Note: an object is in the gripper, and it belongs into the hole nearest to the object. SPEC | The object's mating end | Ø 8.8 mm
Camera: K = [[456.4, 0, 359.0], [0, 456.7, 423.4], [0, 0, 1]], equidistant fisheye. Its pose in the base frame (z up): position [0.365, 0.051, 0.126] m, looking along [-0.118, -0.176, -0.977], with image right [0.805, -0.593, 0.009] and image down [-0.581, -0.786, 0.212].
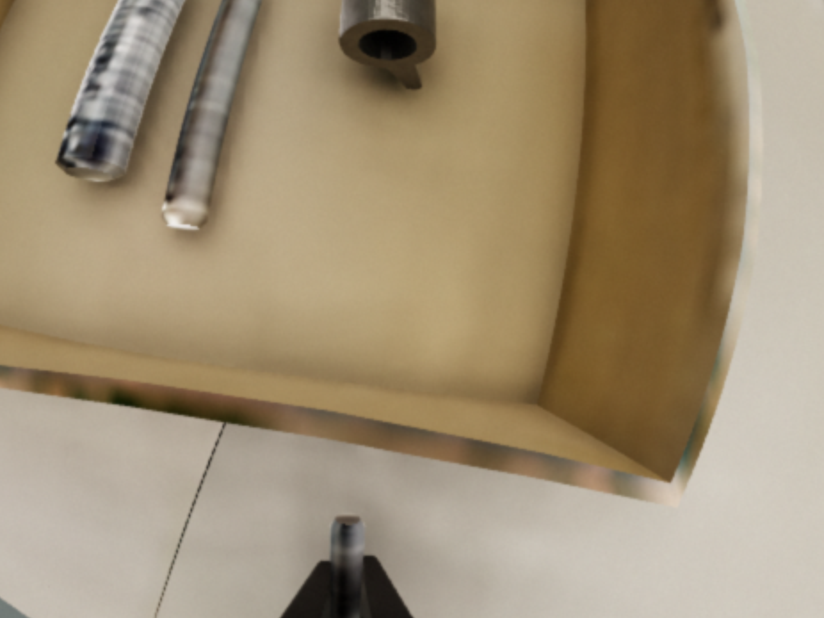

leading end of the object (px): (347, 518)
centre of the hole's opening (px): (387, 45)
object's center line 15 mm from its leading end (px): (346, 571)
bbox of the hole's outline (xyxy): [358, 29, 417, 60]
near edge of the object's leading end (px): (347, 526)
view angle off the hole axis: 54.6°
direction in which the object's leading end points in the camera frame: [0.04, -0.96, -0.27]
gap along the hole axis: 114.6 mm
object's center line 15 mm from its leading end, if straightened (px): (345, 573)
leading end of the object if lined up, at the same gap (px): (368, 519)
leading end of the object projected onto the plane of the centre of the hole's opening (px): (367, 44)
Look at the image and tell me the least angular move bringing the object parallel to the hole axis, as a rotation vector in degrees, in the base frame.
[-3, 2, 0]
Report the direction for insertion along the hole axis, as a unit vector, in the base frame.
[0.62, 0.78, 0.00]
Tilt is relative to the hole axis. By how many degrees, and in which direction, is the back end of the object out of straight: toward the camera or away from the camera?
3.4°, away from the camera
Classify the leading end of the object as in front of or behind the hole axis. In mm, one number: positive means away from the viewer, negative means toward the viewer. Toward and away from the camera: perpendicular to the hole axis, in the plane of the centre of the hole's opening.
-0.3
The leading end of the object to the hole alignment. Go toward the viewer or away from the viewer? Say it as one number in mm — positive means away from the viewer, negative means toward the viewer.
0.3
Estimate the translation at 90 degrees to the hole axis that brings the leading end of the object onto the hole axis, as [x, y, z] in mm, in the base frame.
[3.8, -3.1, -0.2]
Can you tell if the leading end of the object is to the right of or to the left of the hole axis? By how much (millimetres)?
4.9 mm left
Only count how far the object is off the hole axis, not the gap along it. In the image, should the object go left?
No
